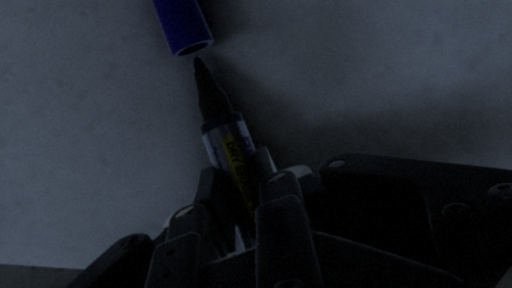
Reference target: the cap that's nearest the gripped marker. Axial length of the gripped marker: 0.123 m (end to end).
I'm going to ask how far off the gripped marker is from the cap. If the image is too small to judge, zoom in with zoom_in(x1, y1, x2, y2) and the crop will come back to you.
zoom_in(140, 30, 240, 130)
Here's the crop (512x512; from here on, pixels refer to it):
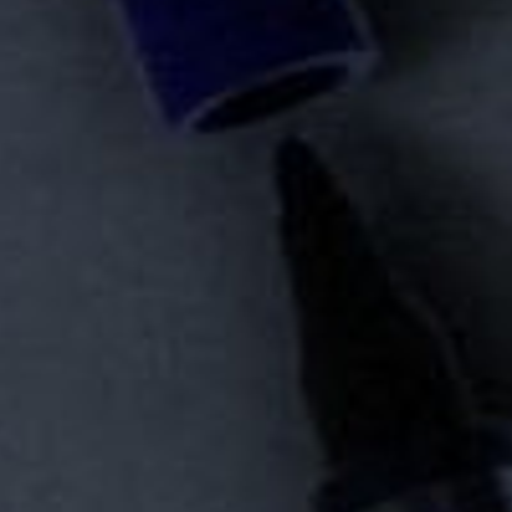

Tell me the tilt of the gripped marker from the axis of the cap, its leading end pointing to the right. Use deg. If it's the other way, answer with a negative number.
1

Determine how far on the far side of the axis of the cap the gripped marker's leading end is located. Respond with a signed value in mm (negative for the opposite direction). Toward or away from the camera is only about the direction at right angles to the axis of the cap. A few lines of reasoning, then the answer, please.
Leading end at (286, 138), cap at (272, 97)
Gap along the axis ≈ 2.6 mm
Pushed straight in, it lands at (274, 109)
Its miss has a component of 11.8 px further from the camera
Scale that way ≈ 2.52 px/mm
Offset = 11.8 / 2.52 = 4.7 mm
Answer: 4.7

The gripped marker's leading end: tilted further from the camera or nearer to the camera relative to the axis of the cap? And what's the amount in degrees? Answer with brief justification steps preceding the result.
If it were straight, the gripped marker would be seen about 79° from end-on
It's seen about 66° from end-on
Its back end leans 79 - 66 = 13° nearer to the camera, so its leading end points further from the camera
Answer: further, 13 deg
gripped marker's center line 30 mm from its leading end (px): (409, 464)
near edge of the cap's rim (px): (265, 80)
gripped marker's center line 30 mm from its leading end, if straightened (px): (421, 471)
